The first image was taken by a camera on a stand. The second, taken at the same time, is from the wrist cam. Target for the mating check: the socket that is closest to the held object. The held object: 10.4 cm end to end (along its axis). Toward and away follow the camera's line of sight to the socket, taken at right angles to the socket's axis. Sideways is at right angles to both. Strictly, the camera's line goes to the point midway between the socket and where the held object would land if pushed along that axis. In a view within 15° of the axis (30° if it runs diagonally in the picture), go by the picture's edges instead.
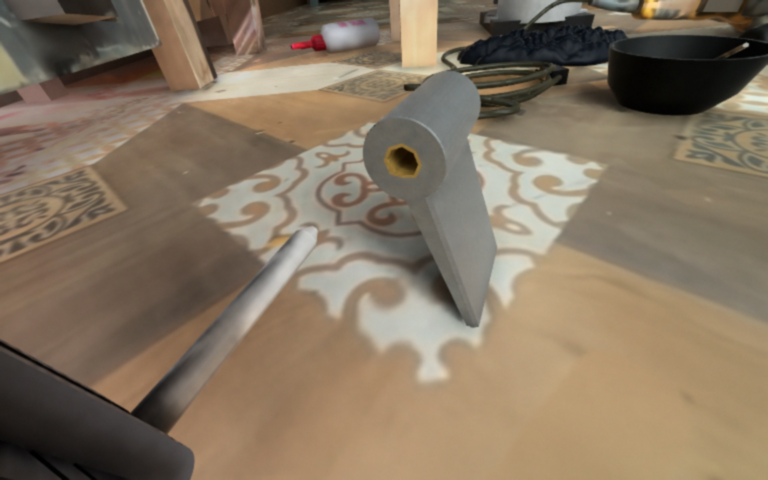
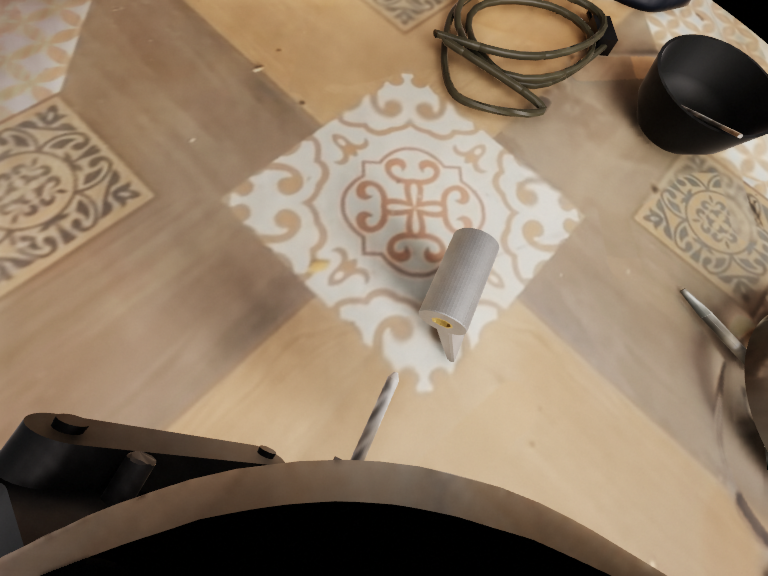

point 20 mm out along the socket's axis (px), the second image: (425,363)
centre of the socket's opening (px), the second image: (442,323)
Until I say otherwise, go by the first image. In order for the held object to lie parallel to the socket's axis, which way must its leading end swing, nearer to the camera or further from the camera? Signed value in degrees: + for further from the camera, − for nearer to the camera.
2
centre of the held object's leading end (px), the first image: (313,229)
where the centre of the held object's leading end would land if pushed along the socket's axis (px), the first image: (370,168)
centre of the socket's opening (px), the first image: (402,162)
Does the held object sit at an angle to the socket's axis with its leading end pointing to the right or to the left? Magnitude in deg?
left, 2°
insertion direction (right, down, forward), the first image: [0.40, -0.61, 0.68]
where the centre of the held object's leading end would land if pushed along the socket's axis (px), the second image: (421,315)
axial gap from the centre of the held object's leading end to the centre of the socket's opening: 2.9 cm
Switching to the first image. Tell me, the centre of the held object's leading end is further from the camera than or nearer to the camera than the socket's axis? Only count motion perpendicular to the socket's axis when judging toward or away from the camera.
further
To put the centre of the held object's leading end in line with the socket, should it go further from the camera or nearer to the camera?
nearer
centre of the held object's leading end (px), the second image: (396,372)
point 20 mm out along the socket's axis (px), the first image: (369,203)
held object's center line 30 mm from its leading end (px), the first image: (209,353)
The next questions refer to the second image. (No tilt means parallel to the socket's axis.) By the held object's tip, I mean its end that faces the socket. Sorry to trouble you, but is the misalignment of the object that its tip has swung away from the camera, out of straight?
No
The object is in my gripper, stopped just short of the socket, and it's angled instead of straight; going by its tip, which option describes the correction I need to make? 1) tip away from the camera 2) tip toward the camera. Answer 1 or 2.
1
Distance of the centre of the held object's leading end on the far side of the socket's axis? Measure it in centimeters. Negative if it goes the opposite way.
0.2
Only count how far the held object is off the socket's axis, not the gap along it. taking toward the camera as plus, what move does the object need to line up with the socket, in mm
+2 mm
